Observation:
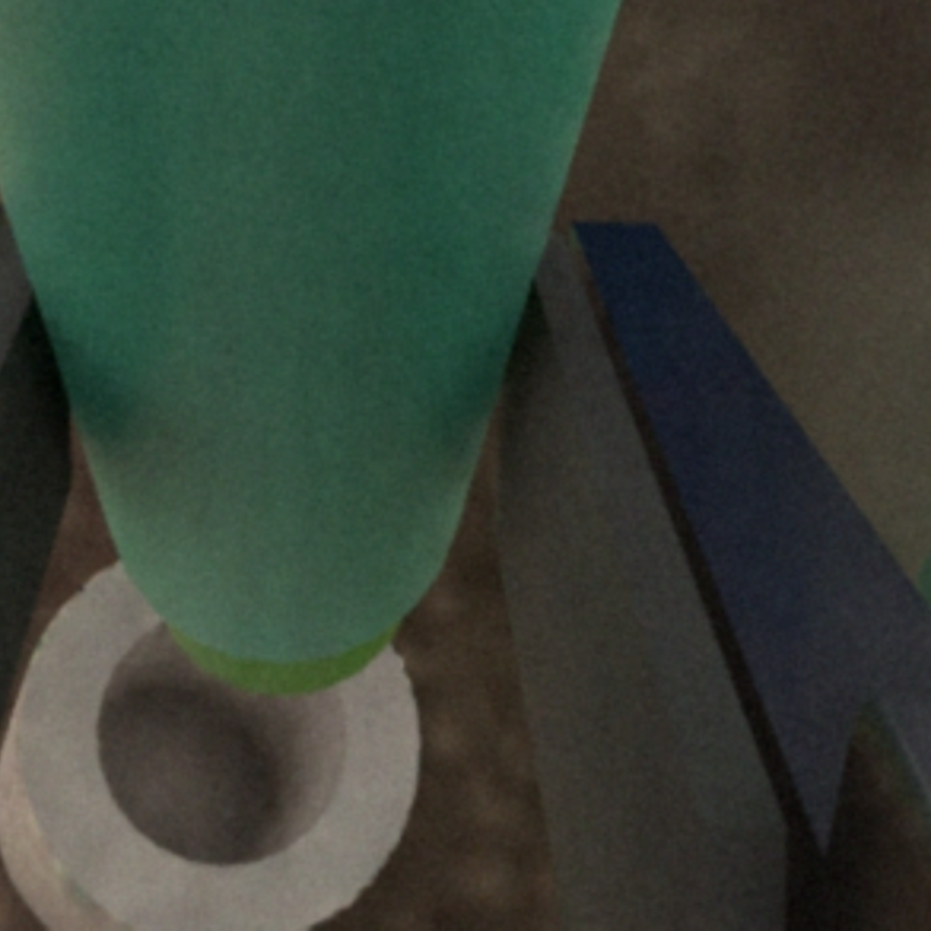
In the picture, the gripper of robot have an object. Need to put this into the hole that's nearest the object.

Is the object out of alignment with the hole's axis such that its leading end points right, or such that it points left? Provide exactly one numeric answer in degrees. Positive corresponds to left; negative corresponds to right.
-12

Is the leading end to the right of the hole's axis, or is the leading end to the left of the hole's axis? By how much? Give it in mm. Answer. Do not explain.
1.7 mm left

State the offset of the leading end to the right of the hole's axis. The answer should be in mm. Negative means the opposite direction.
-1.7

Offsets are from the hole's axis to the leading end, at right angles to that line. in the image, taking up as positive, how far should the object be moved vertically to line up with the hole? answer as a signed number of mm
-6.6 mm

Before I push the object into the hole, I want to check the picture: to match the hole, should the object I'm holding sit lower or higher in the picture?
lower

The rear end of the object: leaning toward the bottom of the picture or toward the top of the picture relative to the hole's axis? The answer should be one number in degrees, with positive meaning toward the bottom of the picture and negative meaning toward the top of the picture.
-1

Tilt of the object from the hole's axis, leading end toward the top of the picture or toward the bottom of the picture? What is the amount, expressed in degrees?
1° down

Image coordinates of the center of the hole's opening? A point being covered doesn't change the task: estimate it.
(224, 732)

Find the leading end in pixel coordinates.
(283, 569)

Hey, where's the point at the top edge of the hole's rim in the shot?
(226, 607)

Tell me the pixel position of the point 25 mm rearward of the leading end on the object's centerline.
(282, 453)

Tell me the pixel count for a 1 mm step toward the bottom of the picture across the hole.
10.7

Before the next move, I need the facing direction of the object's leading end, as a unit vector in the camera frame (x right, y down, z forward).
[0.00, 0.41, 0.91]

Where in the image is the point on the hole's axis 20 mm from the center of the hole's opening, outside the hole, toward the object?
(266, 692)

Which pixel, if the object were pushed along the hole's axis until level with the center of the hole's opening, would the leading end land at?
(208, 663)
